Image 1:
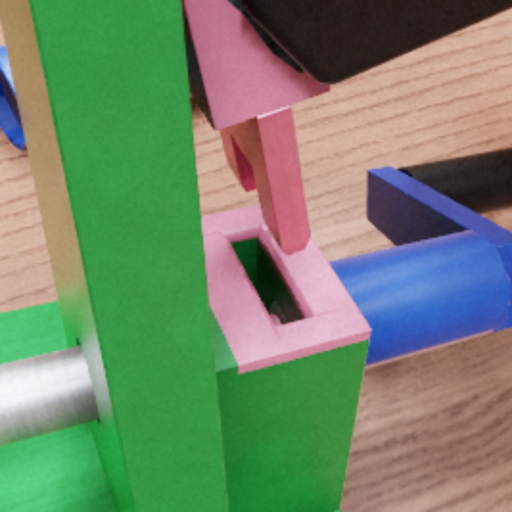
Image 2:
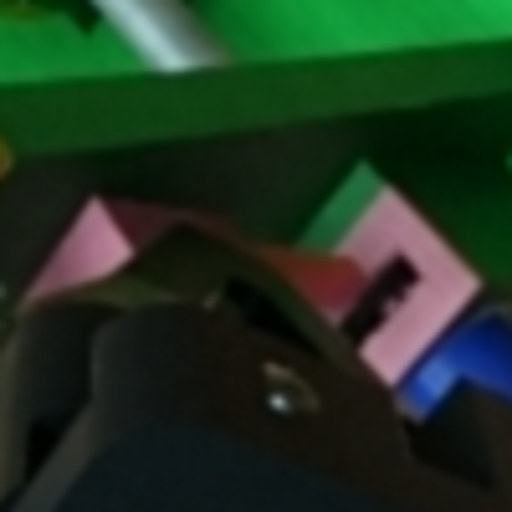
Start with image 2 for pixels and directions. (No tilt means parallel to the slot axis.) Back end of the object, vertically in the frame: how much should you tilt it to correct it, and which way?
8°, down
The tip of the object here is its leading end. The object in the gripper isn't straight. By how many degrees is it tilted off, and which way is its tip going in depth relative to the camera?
9°, tip toward the camera
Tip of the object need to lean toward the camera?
No
